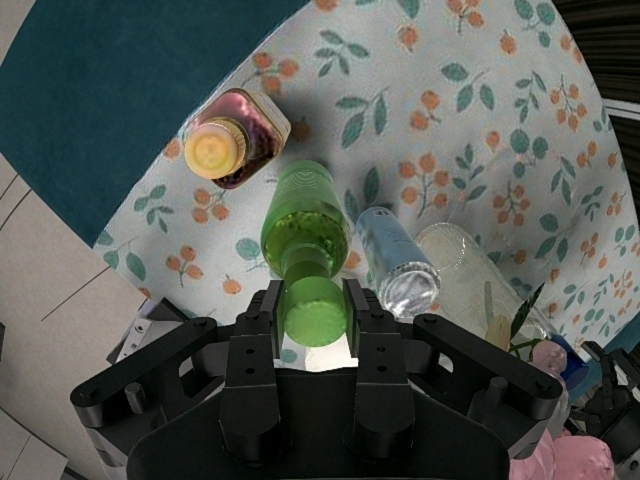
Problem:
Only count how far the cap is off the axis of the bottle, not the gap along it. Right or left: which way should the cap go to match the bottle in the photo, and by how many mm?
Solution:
Left, 3.2 mm

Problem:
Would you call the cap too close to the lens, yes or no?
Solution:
Yes
